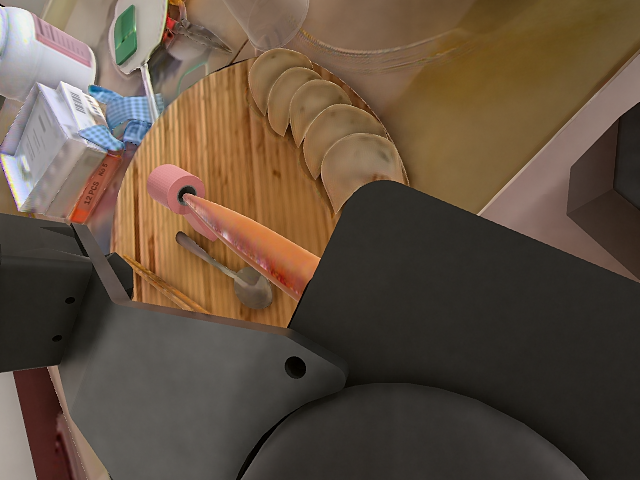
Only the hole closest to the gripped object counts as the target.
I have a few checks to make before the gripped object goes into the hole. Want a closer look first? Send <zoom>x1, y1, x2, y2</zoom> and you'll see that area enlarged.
<zoom>140, 140, 240, 240</zoom>
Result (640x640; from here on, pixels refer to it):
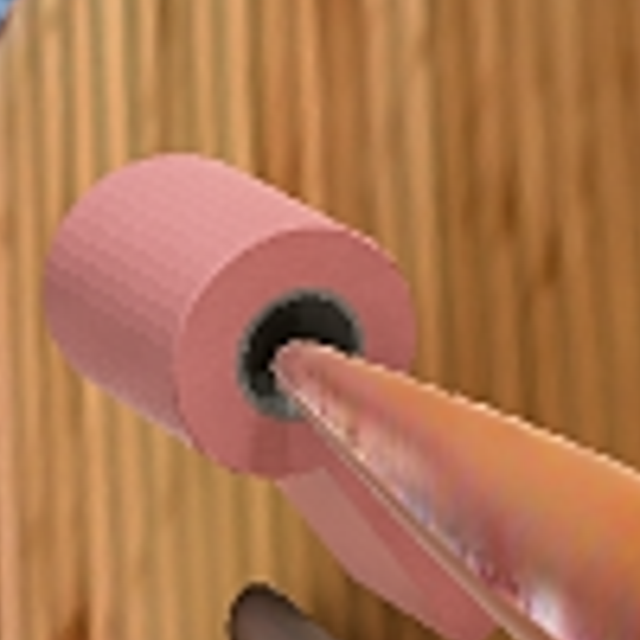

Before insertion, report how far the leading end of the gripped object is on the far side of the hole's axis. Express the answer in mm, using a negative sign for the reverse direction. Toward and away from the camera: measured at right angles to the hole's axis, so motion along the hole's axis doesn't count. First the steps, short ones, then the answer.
Leading end at [289, 360], hole at [302, 355]
Gap along the axis ≈ 3.1 mm
Pushed straight in, it lands at [274, 351]
Its miss has a component of 25.2 px nearer to the camera
Scale that way ≈ 6.87 px/mm
Offset = 25.2 / 6.87 = 3.7 mm
Answer: -3.7

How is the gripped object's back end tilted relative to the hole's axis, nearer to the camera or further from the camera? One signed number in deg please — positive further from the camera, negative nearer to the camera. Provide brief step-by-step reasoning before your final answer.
If it were straight, the gripped object would be seen about 39° from end-on
It's seen about 33° from end-on
Its back end leans 39 - 33 = 6° nearer to the camera, so its leading end points further from the camera
Answer: -6
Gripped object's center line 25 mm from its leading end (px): [396, 433]
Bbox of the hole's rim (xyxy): [245, 296, 356, 412]
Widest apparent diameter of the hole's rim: 124 px
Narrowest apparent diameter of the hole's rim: 104 px
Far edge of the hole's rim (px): [346, 380]
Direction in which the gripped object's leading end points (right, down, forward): [-0.73, -0.42, 0.54]
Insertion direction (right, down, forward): [-0.80, -0.41, 0.44]
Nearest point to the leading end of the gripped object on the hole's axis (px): [316, 363]
